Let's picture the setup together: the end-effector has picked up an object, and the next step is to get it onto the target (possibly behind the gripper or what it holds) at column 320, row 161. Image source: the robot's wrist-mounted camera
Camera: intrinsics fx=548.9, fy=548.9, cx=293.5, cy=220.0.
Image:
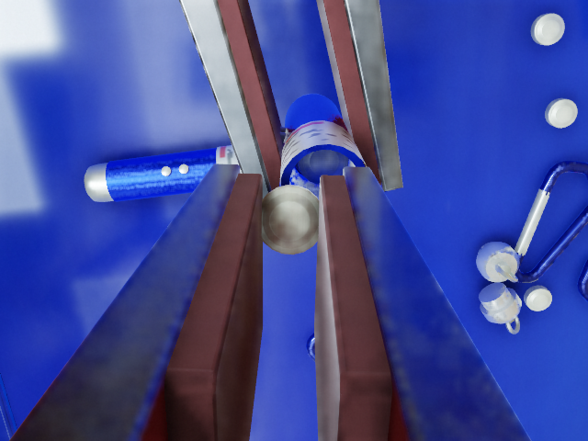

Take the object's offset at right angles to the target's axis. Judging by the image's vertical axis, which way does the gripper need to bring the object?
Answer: Up
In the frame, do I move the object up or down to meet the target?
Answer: up
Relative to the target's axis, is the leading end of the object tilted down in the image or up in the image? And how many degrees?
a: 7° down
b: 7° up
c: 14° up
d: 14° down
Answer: d
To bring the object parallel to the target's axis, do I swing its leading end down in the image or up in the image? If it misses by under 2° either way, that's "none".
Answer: up
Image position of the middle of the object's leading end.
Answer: (290, 218)
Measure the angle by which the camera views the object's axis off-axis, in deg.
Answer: 6°
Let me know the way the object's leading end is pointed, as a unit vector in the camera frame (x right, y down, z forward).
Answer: [0.02, -0.11, 0.99]
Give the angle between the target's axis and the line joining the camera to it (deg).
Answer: 14°
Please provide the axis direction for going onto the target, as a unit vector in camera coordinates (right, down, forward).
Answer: [0.02, -0.34, 0.94]
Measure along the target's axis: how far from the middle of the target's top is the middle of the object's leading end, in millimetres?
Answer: Can't tell exactly from nearly end-on: probably 14 to 25 mm. A side view would help.
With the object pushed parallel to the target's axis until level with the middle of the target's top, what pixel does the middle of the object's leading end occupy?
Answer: (294, 173)
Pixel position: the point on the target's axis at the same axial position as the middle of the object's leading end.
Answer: (324, 203)
